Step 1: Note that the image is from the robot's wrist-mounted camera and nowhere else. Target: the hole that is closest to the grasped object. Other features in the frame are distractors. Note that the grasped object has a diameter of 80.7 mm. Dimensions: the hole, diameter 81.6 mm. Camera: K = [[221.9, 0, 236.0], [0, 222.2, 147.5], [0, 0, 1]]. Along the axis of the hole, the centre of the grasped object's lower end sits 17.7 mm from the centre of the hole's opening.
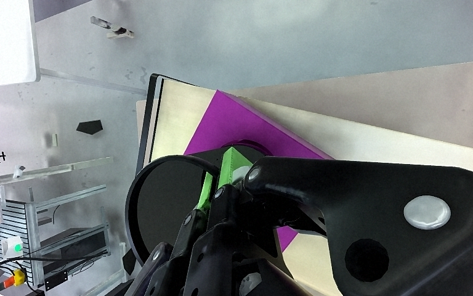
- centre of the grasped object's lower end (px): (242, 185)
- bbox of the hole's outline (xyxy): [208, 139, 282, 217]
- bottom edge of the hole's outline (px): (242, 217)
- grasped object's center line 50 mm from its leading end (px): (218, 201)
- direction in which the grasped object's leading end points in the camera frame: [0.38, -0.08, 0.92]
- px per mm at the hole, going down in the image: 1.0
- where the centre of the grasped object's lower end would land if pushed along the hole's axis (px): (248, 181)

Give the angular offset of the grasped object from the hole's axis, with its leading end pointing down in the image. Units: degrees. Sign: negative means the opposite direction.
0

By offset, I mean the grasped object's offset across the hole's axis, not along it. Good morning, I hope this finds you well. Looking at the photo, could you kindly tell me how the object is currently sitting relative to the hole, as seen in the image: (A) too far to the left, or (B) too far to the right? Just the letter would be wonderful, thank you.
B

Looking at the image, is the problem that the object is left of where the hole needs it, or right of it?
It's right of it.

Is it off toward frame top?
No
